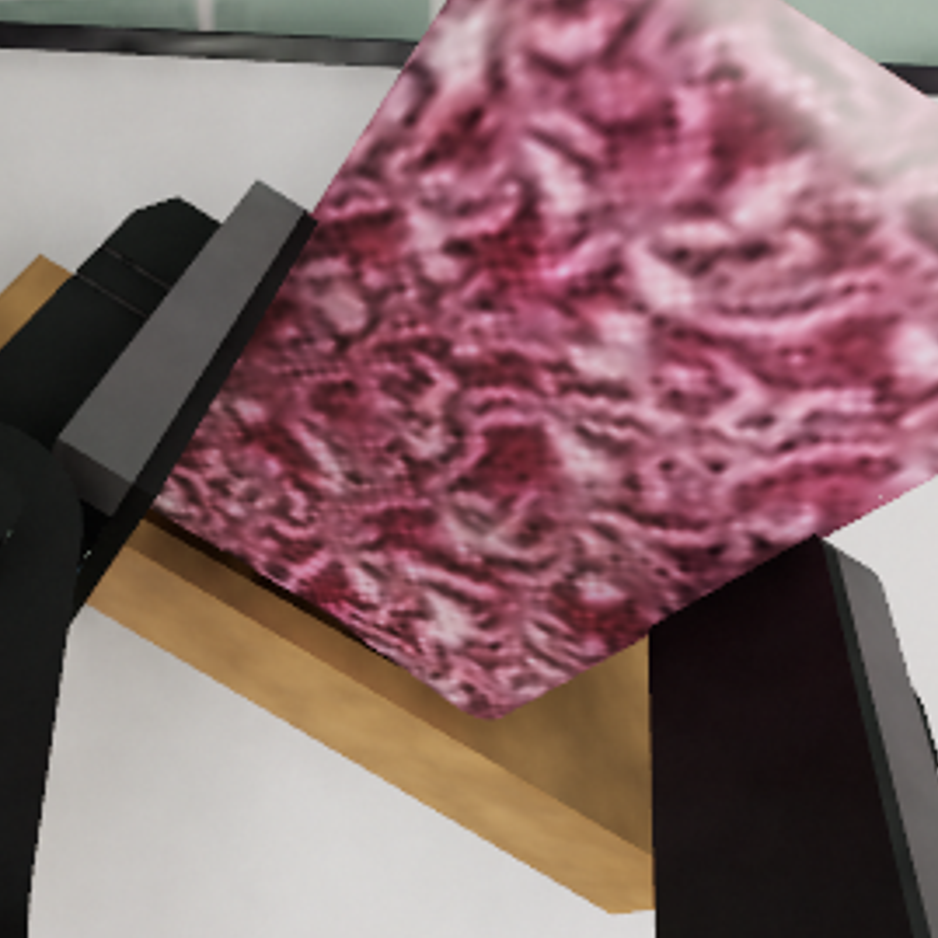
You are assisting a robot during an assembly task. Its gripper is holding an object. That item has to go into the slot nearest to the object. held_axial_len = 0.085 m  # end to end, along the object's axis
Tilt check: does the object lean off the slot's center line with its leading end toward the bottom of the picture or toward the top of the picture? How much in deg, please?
4° down
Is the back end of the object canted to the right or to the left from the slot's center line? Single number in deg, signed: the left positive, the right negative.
-5
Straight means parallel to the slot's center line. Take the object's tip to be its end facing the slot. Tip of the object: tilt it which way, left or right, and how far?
5° to the right
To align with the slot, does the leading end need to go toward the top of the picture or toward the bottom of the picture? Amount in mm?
5 mm up
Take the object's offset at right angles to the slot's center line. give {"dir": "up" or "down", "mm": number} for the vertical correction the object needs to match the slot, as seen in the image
{"dir": "up", "mm": 5}
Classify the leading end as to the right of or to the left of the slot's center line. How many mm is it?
5 mm right
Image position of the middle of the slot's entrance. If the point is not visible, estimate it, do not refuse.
(269, 575)
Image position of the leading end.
(310, 607)
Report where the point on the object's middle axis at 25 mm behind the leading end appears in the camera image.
(410, 517)
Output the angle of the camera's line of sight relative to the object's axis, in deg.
37
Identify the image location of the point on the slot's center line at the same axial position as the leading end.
(276, 567)
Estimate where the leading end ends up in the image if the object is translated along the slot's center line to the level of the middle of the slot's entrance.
(302, 615)
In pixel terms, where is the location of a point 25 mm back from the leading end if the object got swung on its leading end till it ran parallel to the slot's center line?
(394, 528)
